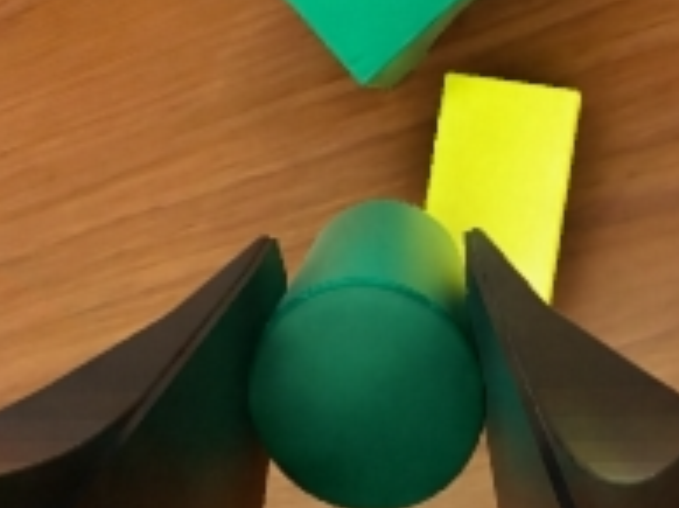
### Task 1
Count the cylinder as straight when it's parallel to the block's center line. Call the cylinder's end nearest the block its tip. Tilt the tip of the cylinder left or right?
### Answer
Right
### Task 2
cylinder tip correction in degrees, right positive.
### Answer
10
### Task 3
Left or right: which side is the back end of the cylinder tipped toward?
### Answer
Right
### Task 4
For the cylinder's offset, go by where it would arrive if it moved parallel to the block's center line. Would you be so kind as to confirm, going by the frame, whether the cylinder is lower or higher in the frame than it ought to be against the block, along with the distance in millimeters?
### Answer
Lower, 8.2 mm
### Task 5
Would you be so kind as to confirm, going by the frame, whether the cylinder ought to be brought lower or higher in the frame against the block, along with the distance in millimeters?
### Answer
Higher, 8.2 mm
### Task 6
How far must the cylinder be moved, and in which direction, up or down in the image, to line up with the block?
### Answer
8.2 mm up
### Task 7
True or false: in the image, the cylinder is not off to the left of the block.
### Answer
False
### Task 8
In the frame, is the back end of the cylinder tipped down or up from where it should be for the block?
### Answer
down
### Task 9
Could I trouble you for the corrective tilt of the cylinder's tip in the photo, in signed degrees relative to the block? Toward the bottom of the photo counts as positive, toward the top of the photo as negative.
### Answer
+5°
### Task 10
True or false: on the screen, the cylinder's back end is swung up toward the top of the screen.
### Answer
False
